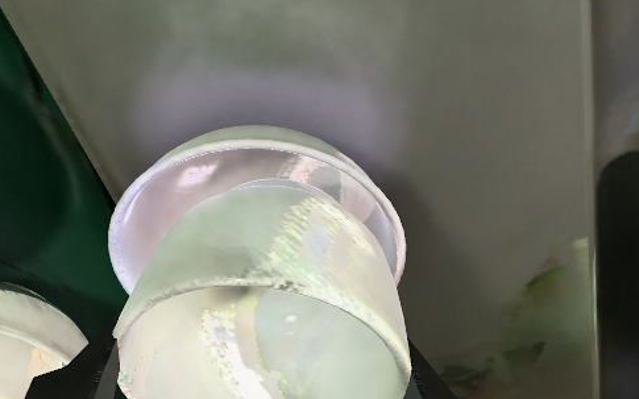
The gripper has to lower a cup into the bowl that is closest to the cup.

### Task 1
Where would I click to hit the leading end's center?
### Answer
(280, 234)
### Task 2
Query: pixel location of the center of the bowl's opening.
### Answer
(257, 261)
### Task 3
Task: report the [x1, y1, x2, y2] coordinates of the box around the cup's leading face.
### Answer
[206, 177, 354, 284]
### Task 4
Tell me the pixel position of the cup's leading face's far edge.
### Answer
(277, 284)
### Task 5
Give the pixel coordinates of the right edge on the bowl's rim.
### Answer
(396, 269)
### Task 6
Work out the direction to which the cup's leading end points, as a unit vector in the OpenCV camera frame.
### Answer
[0.09, -0.68, 0.73]
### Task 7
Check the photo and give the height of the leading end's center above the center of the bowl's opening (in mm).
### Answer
4.0
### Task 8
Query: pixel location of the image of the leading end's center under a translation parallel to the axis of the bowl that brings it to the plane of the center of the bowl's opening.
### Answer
(280, 225)
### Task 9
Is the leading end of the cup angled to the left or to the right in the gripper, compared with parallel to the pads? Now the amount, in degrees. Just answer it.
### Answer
4.4° right
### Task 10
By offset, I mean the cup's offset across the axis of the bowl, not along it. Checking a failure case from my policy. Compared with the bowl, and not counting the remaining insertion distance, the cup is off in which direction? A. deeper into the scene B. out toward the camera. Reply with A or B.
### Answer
B
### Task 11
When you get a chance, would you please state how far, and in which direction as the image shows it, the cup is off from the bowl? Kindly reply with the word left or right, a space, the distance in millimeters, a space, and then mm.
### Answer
right 6.3 mm
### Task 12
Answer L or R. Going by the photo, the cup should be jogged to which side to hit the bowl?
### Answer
L
